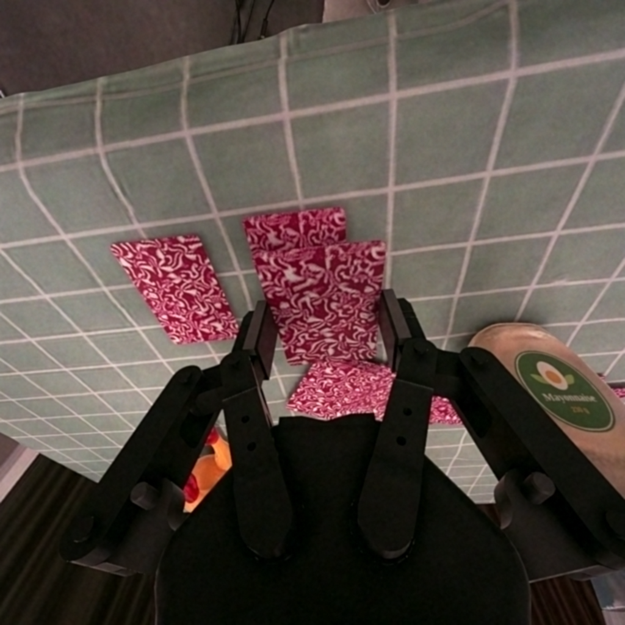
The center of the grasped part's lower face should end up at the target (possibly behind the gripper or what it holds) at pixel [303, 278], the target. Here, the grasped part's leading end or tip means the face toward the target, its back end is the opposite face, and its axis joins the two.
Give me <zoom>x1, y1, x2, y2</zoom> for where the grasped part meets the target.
<zoom>180, 110, 490, 420</zoom>
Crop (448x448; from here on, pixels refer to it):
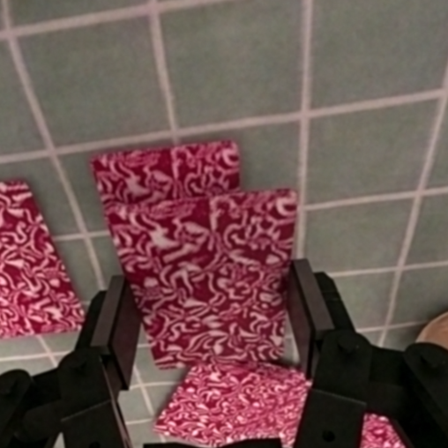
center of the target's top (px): [178, 243]
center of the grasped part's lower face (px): [210, 293]
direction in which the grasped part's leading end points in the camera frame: [-0.02, -0.73, 0.69]
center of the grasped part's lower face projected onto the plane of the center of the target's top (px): [208, 239]
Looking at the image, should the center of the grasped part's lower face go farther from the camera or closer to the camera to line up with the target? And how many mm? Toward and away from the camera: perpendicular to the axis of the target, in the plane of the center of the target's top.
farther, 2.1 mm
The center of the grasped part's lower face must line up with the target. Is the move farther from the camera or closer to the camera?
farther
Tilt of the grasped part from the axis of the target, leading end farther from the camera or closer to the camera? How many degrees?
closer, 6°
